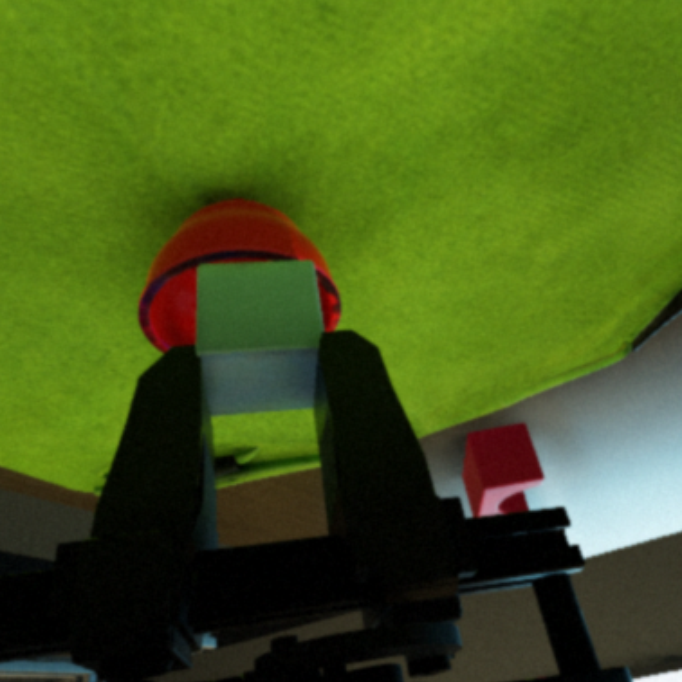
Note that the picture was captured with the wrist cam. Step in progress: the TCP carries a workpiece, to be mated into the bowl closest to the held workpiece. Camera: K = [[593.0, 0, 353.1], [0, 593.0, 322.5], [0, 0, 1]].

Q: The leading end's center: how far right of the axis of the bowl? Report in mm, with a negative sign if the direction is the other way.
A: 4
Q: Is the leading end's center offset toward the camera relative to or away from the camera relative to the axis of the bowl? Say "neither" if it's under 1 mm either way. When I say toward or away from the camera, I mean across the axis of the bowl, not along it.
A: Toward
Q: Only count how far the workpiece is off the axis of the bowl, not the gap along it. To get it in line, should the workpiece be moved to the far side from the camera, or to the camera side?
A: To the far side from the camera, 10 mm.
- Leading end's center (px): (257, 296)
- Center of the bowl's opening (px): (243, 320)
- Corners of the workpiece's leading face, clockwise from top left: (196, 262), (314, 257), (309, 325), (206, 330)
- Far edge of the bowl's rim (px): (247, 368)
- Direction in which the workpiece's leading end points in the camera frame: [-0.15, -0.78, 0.60]
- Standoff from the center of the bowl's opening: 1 mm
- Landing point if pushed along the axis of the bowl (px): (257, 292)
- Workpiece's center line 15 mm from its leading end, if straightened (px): (261, 351)
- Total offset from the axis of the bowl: 11 mm
